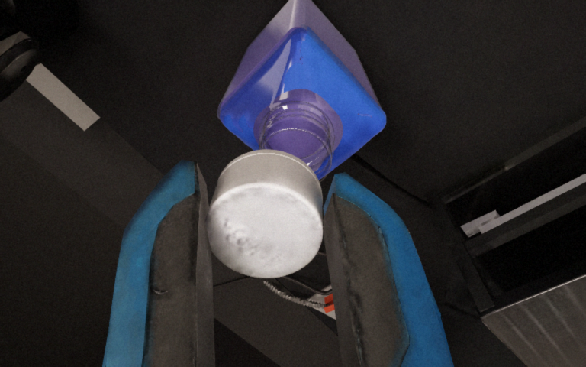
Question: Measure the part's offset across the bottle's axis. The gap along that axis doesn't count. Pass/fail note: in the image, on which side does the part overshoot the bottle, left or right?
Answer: Left
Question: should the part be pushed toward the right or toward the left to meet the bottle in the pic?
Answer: toward the right
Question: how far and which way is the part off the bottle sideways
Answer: 9 mm left
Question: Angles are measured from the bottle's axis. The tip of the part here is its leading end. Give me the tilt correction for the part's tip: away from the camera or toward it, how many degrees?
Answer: Toward the camera, 5°
